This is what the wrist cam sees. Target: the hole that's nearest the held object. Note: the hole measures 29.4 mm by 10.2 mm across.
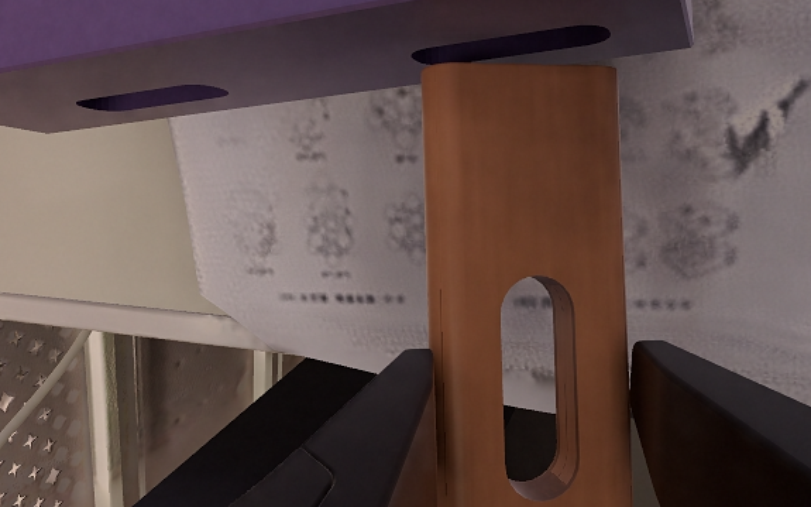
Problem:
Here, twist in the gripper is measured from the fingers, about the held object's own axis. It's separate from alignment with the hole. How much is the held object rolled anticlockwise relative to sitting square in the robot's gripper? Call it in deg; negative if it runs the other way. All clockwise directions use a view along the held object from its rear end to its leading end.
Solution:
-10

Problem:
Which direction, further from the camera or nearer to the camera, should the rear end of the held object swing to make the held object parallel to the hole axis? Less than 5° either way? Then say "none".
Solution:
none

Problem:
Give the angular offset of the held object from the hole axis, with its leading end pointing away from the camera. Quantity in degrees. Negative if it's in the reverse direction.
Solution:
0

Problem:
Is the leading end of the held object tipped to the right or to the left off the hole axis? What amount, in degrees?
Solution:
1° right

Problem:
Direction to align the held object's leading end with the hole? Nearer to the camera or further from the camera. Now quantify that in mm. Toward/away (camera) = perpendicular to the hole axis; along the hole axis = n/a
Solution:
0 mm

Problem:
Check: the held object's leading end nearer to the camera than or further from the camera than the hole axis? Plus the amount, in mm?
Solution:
0 mm

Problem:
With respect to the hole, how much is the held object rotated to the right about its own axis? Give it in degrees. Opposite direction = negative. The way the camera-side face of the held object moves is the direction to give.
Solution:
31

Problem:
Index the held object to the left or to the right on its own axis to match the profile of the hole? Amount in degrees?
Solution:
31° left

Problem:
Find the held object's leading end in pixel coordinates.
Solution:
(520, 72)

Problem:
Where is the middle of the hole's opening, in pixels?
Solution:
(507, 46)

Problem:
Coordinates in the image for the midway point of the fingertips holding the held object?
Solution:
(520, 380)

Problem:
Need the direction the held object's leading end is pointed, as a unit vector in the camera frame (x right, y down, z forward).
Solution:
[-0.03, -1.00, 0.04]

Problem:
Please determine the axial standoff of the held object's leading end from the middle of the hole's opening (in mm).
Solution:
4

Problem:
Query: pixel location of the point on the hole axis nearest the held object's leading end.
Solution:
(509, 73)

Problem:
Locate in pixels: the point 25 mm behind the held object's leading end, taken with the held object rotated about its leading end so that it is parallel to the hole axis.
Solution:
(528, 245)

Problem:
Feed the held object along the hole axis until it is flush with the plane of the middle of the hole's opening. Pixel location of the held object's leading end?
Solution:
(518, 45)
